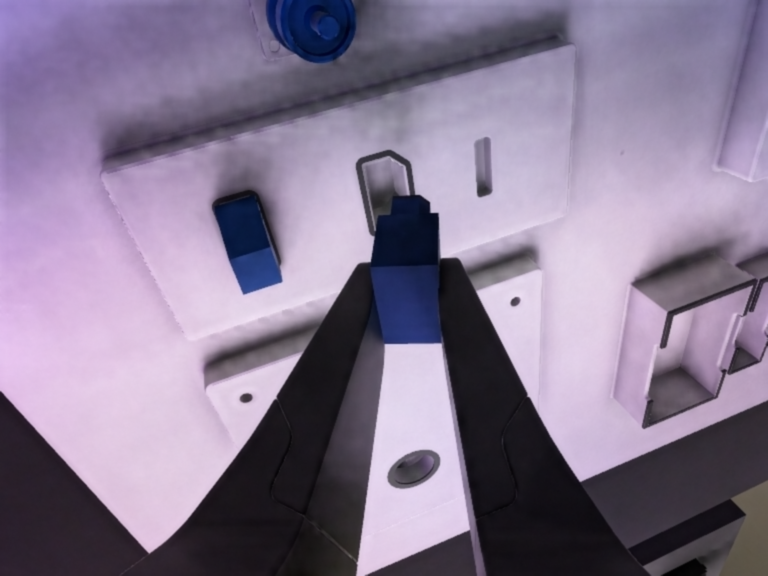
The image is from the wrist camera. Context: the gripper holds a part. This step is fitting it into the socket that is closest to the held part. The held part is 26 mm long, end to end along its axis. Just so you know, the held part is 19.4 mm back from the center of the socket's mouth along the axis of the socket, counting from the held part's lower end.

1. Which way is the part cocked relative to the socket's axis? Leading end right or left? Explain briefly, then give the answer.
Leading end at [413, 226]
20 mm back along its center line: [409, 286]
If it were straight, that would be at [450, 270]
The difference has a component of 37.1 px left
At about 4.74 px/mm, that's 37.1 / 4.74 = 7.8 mm
Its back end leans asin(7.8 / 20) = 23° that way, so its leading end points right
So: right
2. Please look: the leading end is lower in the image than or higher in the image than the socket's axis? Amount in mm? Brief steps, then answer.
Leading end at [413, 226], socket at [388, 193]
Gap along the axis ≈ 19.4 mm
Pushed straight in, it lands at [386, 193]
Its miss has a component of 0.8 px toward the top of the picture
Scale that way ≈ 3.61 px/mm
Offset = 0.8 / 3.61 = 0.2 mm
So: higher, 0.2 mm
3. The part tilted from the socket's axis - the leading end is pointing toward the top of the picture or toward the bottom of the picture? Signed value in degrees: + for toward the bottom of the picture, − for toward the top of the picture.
-9
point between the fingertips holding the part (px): [405, 275]
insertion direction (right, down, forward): [-0.32, -0.53, 0.79]
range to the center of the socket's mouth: 13.4 cm
